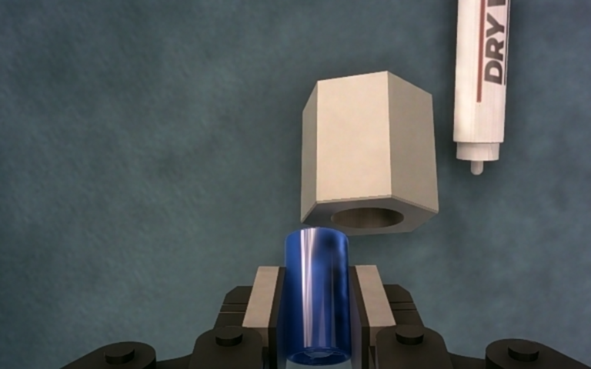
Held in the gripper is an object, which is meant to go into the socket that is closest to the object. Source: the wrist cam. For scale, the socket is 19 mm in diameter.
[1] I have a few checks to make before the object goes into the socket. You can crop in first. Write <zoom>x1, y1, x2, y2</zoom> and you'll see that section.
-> <zoom>230, 49, 550, 369</zoom>
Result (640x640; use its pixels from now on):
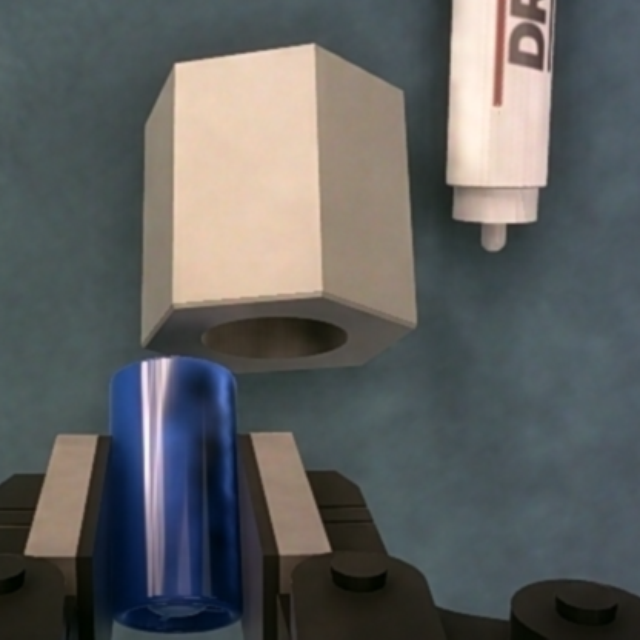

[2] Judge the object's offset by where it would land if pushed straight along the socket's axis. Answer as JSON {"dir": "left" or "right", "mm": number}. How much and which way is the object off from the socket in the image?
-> {"dir": "left", "mm": 13.2}

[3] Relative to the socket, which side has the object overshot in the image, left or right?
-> Left

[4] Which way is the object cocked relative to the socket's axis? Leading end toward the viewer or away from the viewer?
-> away

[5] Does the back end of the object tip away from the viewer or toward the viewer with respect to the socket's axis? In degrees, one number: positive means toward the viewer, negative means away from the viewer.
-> 10

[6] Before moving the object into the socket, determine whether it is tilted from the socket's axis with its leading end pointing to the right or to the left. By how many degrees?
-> left, 2°

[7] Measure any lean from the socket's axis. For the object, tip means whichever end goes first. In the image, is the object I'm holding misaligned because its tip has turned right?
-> No
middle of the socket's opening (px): (274, 339)
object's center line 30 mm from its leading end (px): (177, 617)
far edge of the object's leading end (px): (175, 408)
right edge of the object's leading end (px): (235, 381)
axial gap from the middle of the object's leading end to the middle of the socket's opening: 6.1 mm
